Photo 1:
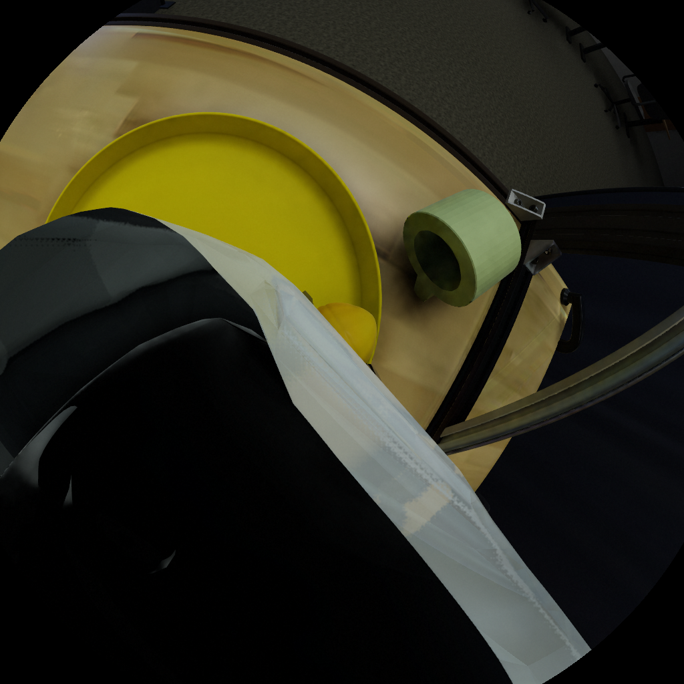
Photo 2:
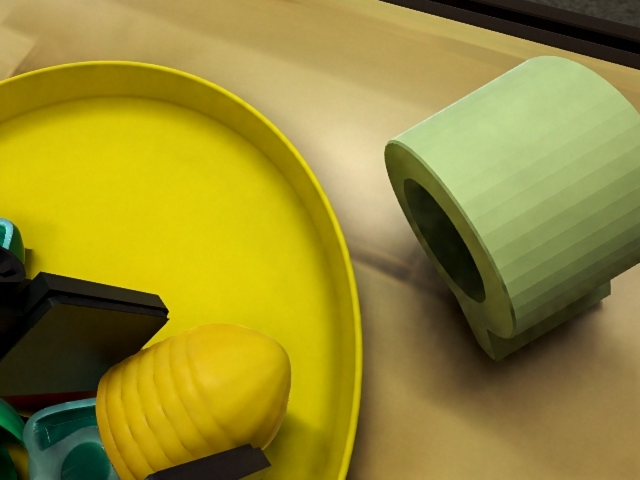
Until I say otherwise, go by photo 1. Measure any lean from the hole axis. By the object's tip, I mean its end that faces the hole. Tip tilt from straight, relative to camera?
4° toward the camera.
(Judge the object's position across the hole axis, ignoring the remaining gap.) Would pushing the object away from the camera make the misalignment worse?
No
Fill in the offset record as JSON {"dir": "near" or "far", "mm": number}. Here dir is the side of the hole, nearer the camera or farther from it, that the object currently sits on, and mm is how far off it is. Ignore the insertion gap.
{"dir": "near", "mm": 3.6}
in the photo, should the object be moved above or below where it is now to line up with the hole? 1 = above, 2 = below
1
